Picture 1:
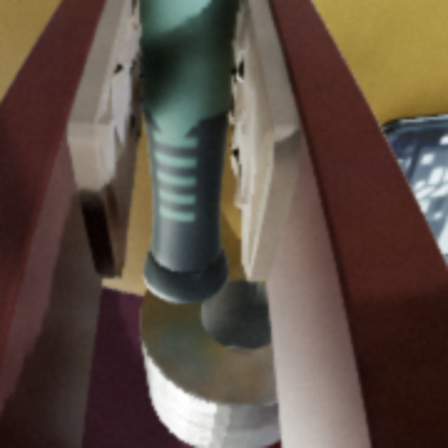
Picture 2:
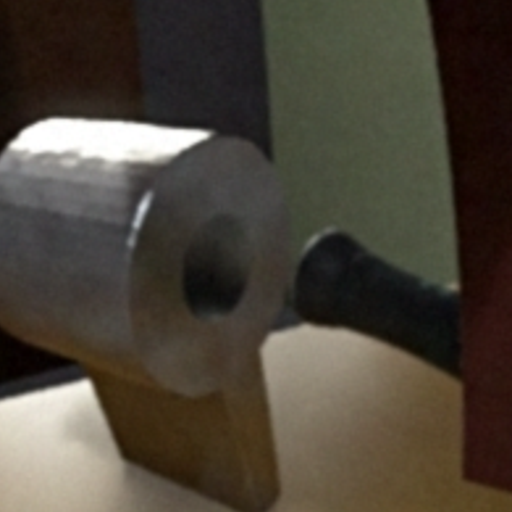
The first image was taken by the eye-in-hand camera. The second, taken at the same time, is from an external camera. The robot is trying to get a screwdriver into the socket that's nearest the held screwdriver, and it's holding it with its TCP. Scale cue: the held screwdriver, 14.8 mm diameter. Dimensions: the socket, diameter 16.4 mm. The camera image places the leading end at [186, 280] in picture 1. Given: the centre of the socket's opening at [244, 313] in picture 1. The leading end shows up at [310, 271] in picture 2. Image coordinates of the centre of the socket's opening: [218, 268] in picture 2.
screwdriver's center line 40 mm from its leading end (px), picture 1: [188, 75]
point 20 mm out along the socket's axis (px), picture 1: [254, 252]
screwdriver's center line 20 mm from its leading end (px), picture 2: [422, 319]
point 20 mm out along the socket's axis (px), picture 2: [329, 294]
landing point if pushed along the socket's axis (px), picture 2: [262, 260]
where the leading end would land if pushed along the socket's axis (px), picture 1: [186, 307]
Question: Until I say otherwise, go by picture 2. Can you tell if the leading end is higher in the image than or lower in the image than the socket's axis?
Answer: higher
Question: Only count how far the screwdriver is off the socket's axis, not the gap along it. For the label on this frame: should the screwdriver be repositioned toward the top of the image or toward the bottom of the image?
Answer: Bottom
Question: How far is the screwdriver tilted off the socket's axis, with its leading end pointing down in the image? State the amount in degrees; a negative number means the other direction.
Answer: -8
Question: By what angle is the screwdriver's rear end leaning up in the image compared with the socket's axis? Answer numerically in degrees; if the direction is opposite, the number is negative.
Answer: -8
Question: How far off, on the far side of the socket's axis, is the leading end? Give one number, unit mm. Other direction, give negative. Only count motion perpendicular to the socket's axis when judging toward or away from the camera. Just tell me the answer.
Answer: +10.8
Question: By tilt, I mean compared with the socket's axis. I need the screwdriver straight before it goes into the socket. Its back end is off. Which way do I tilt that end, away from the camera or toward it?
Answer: Toward the camera.
